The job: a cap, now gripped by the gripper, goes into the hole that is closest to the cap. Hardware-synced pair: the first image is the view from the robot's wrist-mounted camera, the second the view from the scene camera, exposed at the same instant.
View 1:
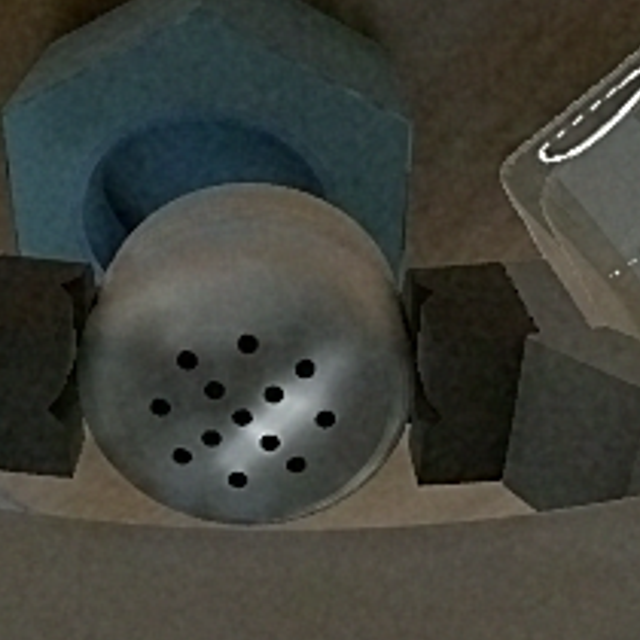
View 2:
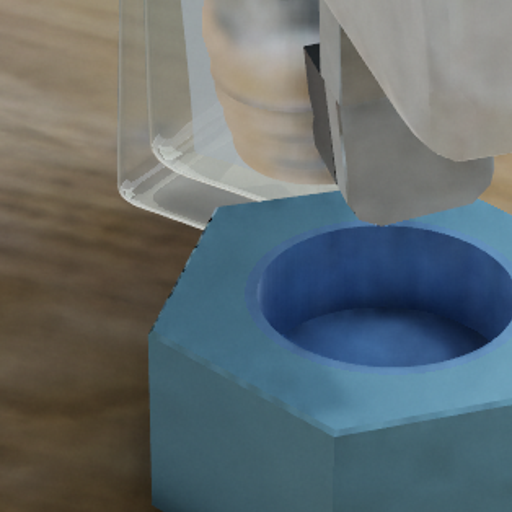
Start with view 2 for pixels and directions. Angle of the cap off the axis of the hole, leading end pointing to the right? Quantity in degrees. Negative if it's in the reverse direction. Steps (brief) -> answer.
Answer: Leading end at (358, 106)
10 mm back along its center line: (339, 41)
If it were straight, that would be at (360, 36)
The difference has a component of 21.4 px to the left
At about 8.12 px/mm, that's 21.4 / 8.12 = 2.6 mm
Its tail end leans asin(2.6 / 10) = 15° that way, so its leading end points to the right
Final answer: +15
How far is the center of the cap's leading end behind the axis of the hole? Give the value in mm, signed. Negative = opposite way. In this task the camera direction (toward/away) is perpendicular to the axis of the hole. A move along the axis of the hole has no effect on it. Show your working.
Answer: View 2: leading end at (358, 106), hole at (388, 293)
View 1: leading end at (250, 323), hole at (205, 225)
Let g be the gap along the axis, d the offset away from view 2's camera, and s the offset to the right in view 2
s ≈ -4.6 mm
In view 2 it looks 23.8 mm out along the axis: 0.83 g + 0.55 d = 23.8
In view 1 it looks 6.4 mm across the axis (right is positive): 0.98 d - 0.18 s = 6.4
Solving: g = 24.9 mm, d = 5.7 mm
Final answer: +5.7
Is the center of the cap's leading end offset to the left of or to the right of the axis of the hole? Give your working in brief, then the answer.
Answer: Leading end at (358, 106), hole at (388, 293)
Gap along the axis ≈ 24.7 mm
Pushed straight in, it lands at (353, 268)
Its miss has a component of 35.5 px to the left
Scale that way ≈ 7.68 px/mm
Offset = 35.5 / 7.68 = 4.6 mm
Final answer: Left
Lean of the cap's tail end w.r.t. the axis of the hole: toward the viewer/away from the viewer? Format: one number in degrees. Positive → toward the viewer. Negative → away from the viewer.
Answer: +5
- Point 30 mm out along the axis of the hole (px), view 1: (183, 368)
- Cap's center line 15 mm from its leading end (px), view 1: (245, 381)
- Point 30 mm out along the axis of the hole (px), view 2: (396, 93)
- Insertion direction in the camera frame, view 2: [-0.12, 0.85, 0.52]
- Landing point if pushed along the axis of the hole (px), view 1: (256, 211)
